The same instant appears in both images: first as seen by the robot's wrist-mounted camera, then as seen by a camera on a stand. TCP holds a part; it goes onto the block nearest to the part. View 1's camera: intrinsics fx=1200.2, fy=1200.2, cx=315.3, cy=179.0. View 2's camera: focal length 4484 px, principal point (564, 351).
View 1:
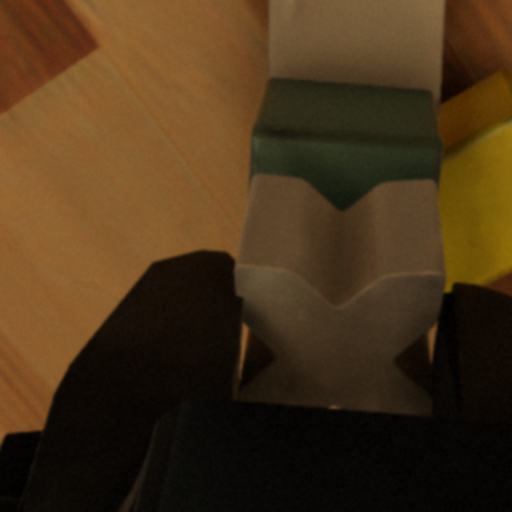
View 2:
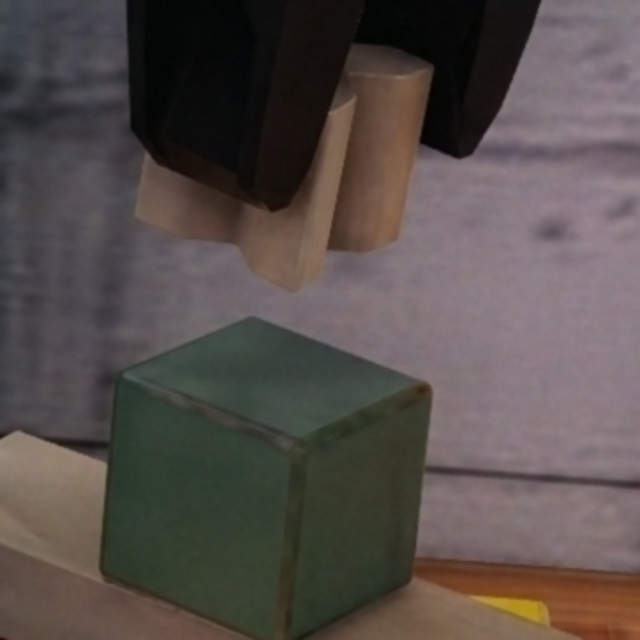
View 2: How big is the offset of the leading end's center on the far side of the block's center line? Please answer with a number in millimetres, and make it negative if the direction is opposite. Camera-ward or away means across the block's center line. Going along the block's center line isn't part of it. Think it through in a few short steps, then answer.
View 2: leading end at (268, 229), block at (276, 375)
View 1: leading end at (341, 256), block at (340, 226)
Let g be the gap along the axis, d the offset away from view 2's camera, and s the offset to the right in view 2
s ≈ -2.8 mm
In view 2 it looks 18.0 mm out along the axis: 0.92 g + 0.4 d = 18.0
In view 1 it looks 0.2 mm across the axis (right is positive): 0.85 d + 0.52 s = 0.2
Solving: g = 18.7 mm, d = 1.9 mm
Answer: 1.9

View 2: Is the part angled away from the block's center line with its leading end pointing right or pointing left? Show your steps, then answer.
Leading end at (268, 229)
10 mm back along its center line: (282, 157)
If it were straight, that would be at (275, 154)
The difference has a component of 6.6 px right
At about 8.14 px/mm, that's 6.6 / 8.14 = 0.8 mm
Its rear end leans asin(0.8 / 10) = 5° that way, so its leading end points left
Answer: left

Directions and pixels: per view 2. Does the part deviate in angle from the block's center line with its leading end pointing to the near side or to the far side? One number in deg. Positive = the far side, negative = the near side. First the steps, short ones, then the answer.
If it were straight, the part would be seen about 68° from end-on
It's seen about 65° from end-on
Its rear end leans 68 - 65 = 3° to the near side, so its leading end points to the far side
Answer: 3

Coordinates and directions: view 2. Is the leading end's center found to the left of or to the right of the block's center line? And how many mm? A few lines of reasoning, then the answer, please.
Leading end at (268, 229), block at (276, 375)
Gap along the axis ≈ 18.7 mm
Pushed straight on, it lands at (254, 366)
Its miss has a component of 22.7 px left
Scale that way ≈ 7.99 px/mm
Offset = 22.7 / 7.99 = 2.8 mm
Answer: 2.8 mm left

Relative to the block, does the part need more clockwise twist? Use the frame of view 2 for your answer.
Yes.
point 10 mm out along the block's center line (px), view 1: (339, 253)
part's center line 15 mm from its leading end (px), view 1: (338, 315)
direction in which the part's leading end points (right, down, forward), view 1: [0.04, -0.44, 0.90]
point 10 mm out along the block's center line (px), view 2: (283, 302)
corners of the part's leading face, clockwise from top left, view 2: (129, 217), (243, 167), (403, 241), (293, 294)
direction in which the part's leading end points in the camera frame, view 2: [-0.20, 0.88, 0.44]
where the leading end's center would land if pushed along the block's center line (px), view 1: (342, 205)

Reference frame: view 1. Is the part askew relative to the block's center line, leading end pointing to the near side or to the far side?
near side

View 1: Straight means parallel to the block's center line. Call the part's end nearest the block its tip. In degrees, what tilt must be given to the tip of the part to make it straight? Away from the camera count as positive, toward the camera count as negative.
+6°
